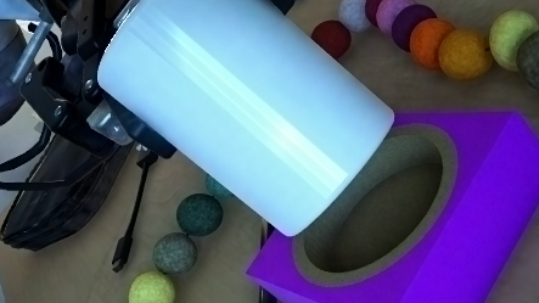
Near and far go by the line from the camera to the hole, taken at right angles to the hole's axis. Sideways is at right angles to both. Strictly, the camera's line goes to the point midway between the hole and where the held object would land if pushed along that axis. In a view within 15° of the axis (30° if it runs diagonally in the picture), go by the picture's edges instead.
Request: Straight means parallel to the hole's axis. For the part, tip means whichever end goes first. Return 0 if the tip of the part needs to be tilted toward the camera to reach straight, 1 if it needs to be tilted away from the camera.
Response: 1

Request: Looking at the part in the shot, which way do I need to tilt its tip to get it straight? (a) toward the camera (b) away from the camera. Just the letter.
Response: b
